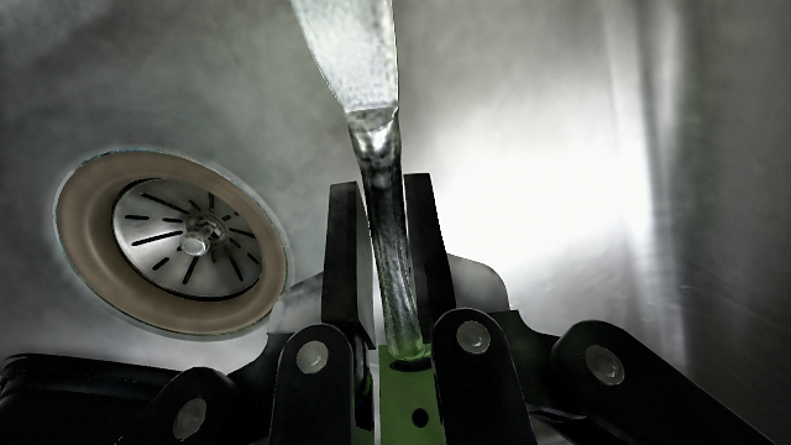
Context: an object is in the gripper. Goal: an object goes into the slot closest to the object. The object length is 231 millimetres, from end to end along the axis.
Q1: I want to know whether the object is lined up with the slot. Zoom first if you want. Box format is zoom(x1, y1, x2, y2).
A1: zoom(340, 270, 500, 430)
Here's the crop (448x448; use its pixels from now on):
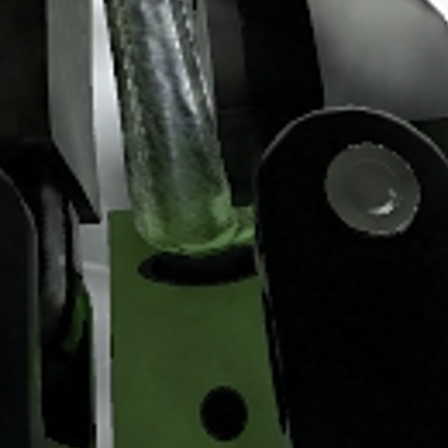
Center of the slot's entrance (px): (209, 263)
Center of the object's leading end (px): (204, 249)
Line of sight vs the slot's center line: 20°
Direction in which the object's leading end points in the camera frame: [0.12, 0.73, 0.67]
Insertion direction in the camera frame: [0.10, 0.70, 0.71]
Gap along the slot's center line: 15.9 mm
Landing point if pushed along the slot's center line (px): (209, 281)
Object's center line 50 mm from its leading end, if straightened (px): (182, 111)
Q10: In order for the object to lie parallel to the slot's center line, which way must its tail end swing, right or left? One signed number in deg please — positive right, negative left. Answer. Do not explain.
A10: 1
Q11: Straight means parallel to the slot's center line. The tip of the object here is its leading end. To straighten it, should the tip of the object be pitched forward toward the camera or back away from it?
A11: The tip should be pitched back away from the camera.
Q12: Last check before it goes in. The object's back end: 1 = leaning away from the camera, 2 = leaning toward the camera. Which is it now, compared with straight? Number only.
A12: 1
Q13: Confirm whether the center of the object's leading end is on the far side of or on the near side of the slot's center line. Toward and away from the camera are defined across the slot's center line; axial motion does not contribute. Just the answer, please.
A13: Near side
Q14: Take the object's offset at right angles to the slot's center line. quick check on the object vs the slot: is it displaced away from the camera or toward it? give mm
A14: toward the camera, 3.2 mm
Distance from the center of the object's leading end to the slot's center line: 3.2 mm
